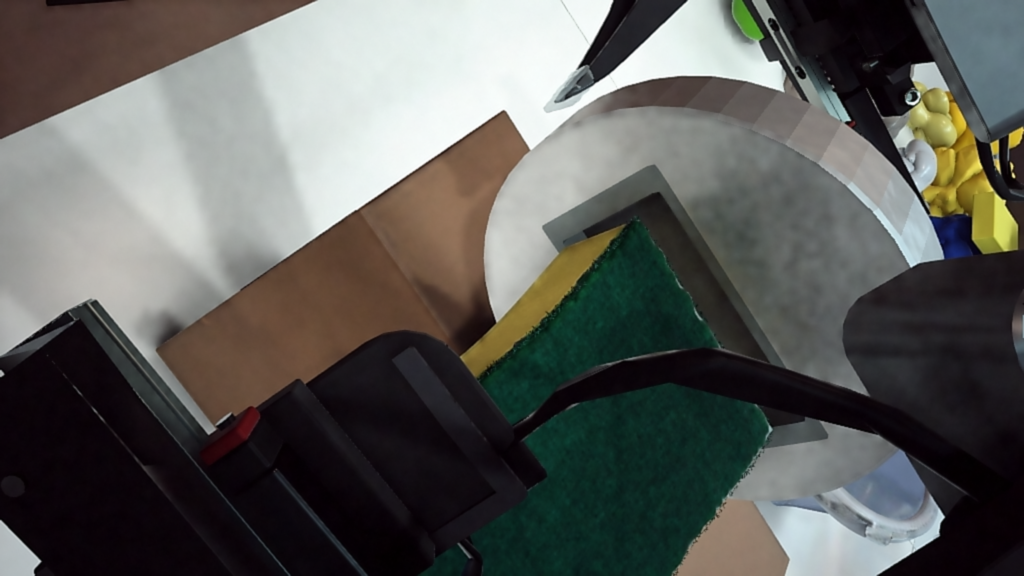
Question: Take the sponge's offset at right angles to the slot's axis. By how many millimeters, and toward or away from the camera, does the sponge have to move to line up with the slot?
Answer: 1 mm away from the camera.
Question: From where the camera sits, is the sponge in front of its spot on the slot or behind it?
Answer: in front
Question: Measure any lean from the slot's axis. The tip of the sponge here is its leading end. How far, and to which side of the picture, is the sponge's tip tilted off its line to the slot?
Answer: 6° to the right
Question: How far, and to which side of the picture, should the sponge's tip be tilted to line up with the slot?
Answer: 6° to the left
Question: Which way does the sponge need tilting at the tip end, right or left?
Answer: Left
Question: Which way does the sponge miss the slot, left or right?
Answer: left
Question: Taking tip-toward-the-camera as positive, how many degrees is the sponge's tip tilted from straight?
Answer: 8 degrees
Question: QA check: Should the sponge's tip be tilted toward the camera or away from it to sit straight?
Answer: The tip should be tilted 8° away from the camera.
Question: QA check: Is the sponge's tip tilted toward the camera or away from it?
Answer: The tip is tilted 8° toward the camera.
